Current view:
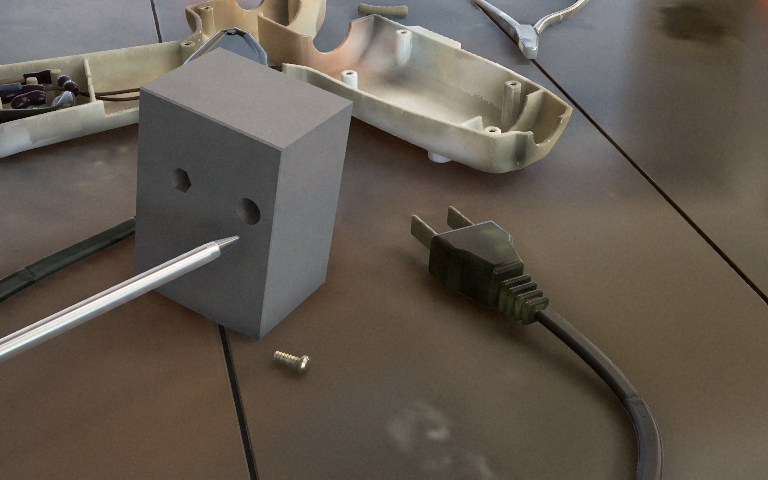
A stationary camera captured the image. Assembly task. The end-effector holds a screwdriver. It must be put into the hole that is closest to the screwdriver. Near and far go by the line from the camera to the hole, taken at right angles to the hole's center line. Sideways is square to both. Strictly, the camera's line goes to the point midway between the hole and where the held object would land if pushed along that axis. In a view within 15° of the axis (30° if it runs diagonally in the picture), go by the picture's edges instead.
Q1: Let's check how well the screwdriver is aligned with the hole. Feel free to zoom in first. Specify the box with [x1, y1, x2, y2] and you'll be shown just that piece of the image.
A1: [150, 160, 310, 320]
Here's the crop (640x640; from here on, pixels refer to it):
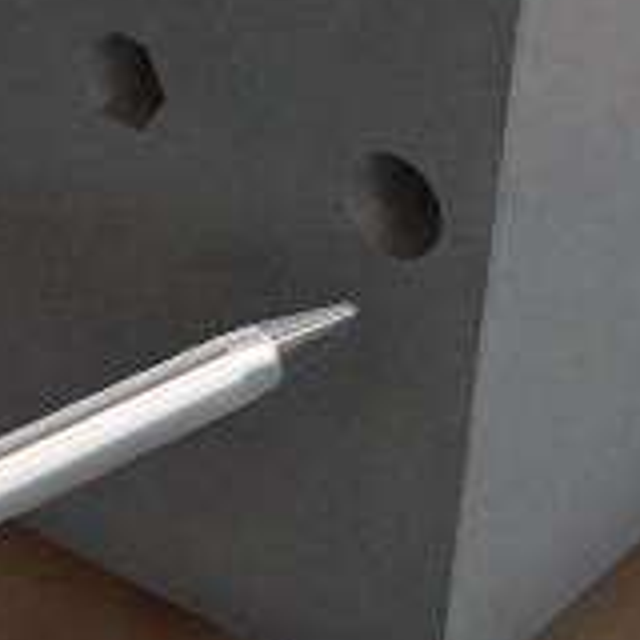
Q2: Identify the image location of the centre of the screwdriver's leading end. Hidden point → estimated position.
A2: [354, 312]
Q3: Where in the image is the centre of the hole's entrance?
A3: [392, 205]
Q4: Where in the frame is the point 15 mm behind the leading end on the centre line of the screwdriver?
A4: [145, 411]
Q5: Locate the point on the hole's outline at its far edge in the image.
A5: [358, 230]
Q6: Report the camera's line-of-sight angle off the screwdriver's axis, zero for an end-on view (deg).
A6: 59
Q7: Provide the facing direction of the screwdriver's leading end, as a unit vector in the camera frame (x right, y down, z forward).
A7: [0.69, -0.37, 0.62]
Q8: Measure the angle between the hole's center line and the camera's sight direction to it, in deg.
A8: 45
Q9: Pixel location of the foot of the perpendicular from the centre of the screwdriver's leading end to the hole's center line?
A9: [350, 236]
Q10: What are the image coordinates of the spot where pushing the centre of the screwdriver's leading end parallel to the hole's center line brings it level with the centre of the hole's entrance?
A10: [396, 281]
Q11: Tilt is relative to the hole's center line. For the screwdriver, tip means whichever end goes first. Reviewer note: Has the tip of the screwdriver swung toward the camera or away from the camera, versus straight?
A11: The tip has swung 12° toward the camera.
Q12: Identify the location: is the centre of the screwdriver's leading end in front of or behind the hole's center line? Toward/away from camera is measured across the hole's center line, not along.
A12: behind
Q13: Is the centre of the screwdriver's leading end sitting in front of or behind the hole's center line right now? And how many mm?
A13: 3.4 mm behind
